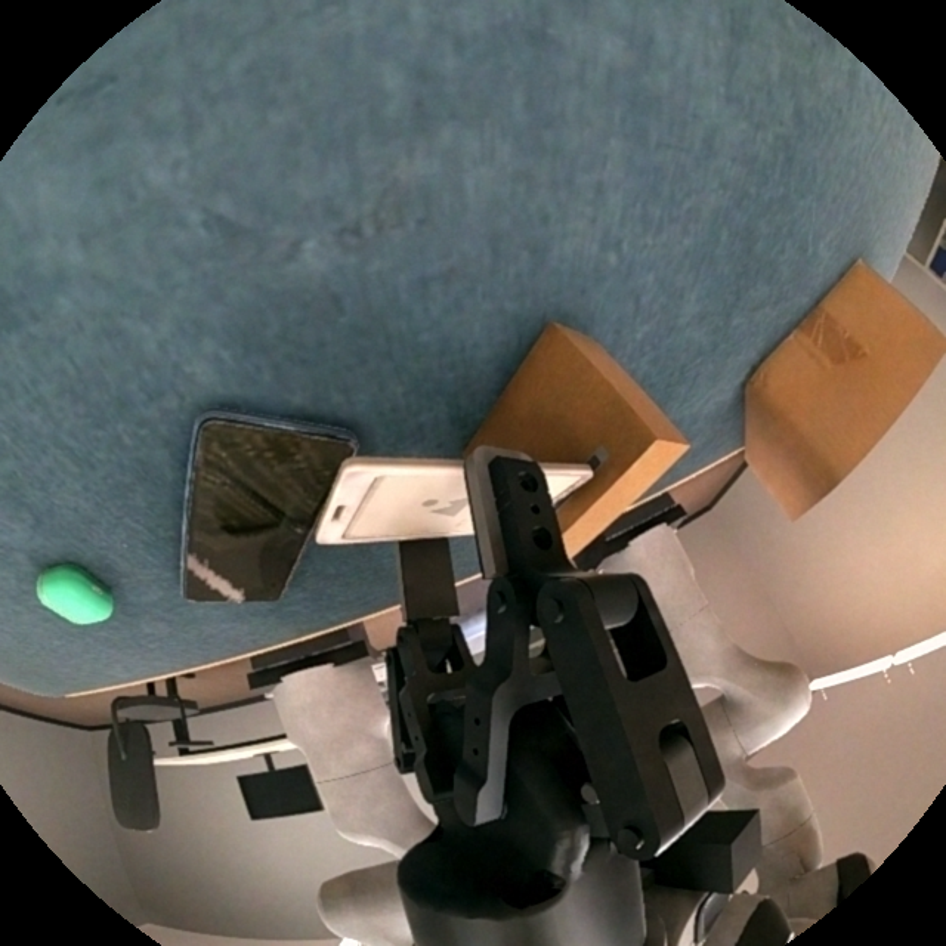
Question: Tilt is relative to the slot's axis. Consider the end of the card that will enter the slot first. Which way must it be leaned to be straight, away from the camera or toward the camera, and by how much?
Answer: Away from the camera, 4°

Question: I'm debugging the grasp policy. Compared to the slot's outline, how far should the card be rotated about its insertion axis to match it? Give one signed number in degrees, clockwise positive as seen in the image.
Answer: -12°
